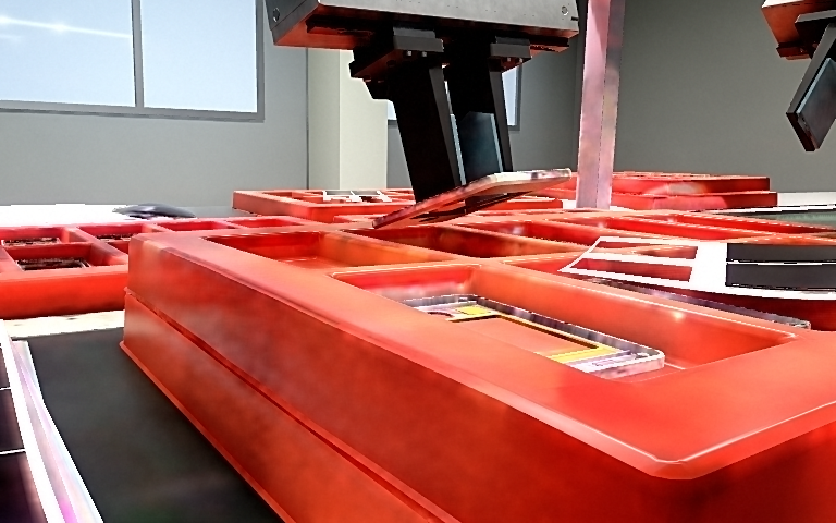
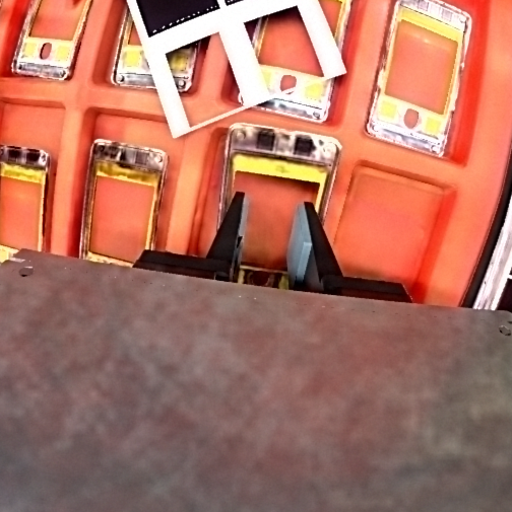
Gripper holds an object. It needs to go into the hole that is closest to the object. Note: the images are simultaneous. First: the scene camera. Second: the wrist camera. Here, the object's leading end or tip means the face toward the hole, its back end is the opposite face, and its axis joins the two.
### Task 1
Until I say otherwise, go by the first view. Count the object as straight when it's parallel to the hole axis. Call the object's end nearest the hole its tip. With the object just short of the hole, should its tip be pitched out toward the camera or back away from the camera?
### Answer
Back away from the camera
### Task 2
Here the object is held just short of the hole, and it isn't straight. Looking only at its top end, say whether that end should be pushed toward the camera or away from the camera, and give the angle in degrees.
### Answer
Toward the camera, 11°
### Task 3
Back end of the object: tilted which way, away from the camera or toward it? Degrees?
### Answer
Away from the camera, 11°
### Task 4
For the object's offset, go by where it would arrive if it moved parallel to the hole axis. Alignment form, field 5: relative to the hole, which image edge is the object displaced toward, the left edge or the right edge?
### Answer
Right edge
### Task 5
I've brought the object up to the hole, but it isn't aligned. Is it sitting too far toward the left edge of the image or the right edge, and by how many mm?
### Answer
The right edge, 6.6 mm
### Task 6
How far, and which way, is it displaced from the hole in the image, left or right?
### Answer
6.6 mm right
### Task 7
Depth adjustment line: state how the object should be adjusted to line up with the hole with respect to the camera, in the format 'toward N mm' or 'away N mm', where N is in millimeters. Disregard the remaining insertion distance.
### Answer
away 22.1 mm
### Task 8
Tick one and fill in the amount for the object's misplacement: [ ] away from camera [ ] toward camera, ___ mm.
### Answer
Toward camera, 22.1 mm
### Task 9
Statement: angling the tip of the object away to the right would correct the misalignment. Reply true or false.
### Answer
false
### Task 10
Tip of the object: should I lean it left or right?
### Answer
Left.
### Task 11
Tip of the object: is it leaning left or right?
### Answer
Right.
